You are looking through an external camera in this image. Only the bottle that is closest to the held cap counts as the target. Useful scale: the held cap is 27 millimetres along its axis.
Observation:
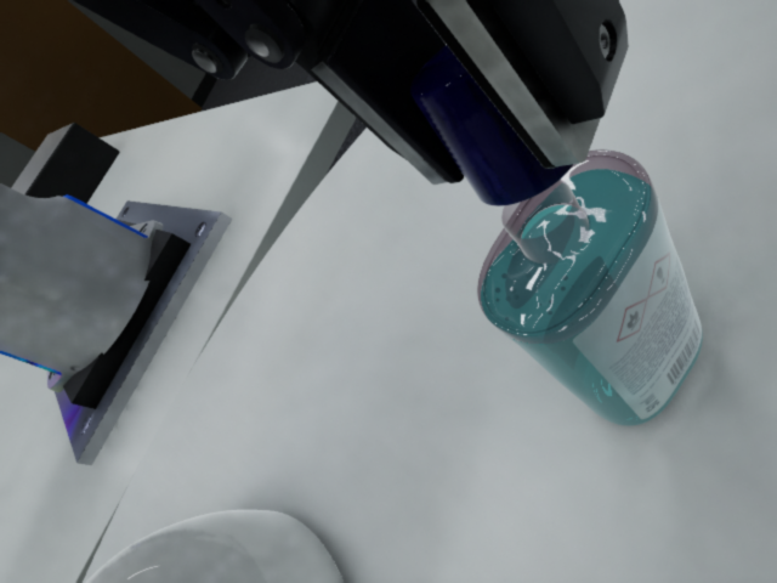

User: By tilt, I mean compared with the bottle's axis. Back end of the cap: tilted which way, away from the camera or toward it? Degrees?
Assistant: Away from the camera, 14°

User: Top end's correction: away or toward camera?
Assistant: toward

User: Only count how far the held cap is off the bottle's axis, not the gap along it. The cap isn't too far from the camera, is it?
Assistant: Yes, it is.

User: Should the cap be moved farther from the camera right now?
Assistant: No

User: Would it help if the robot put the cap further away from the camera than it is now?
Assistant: No
